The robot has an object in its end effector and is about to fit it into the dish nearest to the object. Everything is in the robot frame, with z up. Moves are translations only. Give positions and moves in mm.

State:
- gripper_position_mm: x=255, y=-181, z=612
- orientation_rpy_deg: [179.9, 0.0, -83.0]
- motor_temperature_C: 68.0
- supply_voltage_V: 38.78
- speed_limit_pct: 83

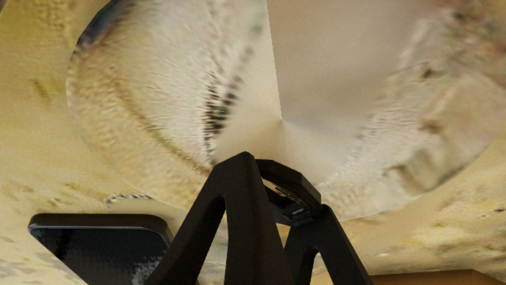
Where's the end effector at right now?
x=255, y=-181, z=612

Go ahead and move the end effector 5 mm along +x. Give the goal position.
x=260, y=-181, z=612

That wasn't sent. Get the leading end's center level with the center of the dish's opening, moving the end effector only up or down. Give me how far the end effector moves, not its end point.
x=0, y=0, z=-18

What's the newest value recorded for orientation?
[179.9, 0.0, -83.0]
